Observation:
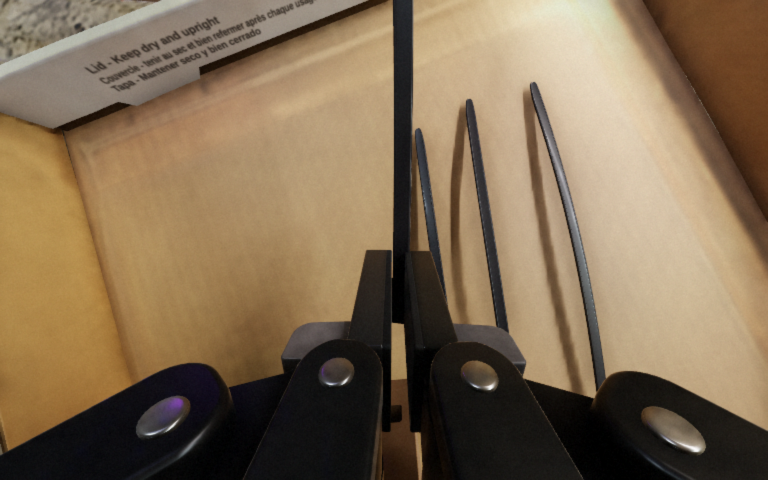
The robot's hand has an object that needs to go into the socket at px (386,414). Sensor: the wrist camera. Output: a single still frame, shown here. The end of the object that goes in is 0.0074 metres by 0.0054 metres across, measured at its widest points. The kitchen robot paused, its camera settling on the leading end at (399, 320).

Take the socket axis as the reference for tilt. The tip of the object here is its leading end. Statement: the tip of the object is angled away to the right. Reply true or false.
false
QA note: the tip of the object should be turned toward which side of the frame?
Right
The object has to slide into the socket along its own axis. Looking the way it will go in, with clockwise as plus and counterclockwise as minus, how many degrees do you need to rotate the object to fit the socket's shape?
-12°
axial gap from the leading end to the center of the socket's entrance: 29 mm
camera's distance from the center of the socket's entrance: 9.8 cm
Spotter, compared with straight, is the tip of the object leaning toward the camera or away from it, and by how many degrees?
Away from the camera, 9°
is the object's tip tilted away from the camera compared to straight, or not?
yes
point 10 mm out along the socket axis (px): (382, 383)
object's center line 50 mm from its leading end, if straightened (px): (378, 146)
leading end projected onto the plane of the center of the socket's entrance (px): (410, 410)
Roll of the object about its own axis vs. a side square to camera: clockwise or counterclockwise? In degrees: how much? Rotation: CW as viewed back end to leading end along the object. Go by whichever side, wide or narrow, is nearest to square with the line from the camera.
clockwise, 11 degrees
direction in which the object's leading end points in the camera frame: [0.03, 0.97, 0.26]
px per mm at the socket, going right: 3.3
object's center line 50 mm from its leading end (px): (396, 140)
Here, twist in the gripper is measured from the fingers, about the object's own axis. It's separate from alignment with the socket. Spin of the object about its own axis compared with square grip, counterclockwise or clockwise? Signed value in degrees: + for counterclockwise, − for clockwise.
-12
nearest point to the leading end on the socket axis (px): (374, 323)
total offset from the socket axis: 7 mm
